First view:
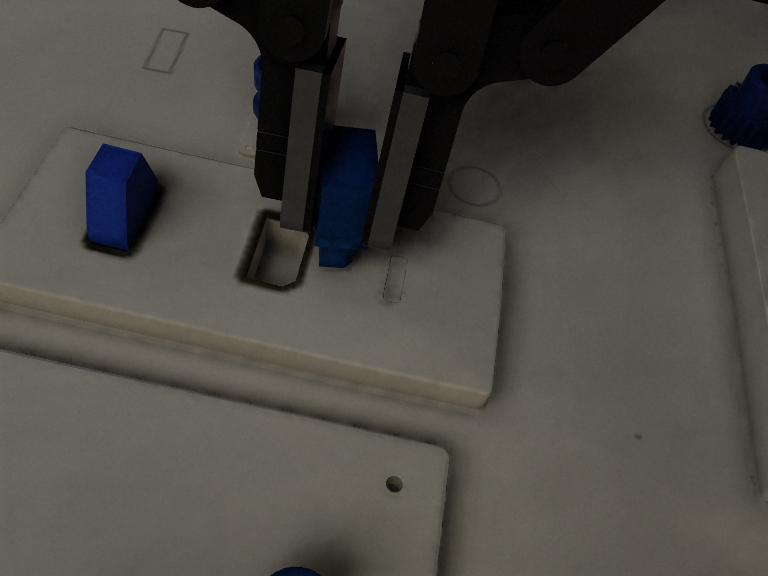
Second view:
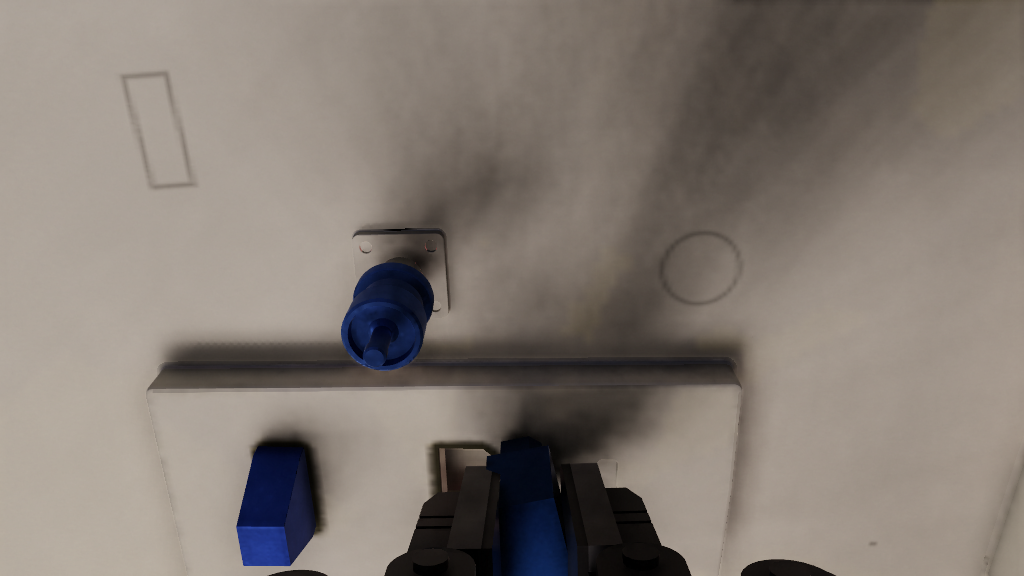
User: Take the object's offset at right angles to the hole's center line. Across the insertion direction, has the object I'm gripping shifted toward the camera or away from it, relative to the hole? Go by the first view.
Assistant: It has shifted away from the camera.

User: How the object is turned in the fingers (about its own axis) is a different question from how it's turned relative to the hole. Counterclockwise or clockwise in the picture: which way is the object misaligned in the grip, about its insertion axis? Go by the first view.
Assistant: counterclockwise

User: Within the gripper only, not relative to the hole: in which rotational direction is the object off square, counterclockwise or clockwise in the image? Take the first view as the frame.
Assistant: Counterclockwise

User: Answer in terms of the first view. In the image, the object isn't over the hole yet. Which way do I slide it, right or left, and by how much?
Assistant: Left, 13.0 mm

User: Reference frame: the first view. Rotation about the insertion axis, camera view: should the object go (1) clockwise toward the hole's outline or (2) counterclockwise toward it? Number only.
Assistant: 1

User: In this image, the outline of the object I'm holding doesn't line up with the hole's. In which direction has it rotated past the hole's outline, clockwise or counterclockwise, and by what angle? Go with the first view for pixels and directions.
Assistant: Counterclockwise, 12°.

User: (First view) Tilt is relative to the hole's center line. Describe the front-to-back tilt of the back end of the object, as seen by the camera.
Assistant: Leaning away from the camera

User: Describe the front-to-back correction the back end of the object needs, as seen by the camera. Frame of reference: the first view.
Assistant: Leaning toward the camera
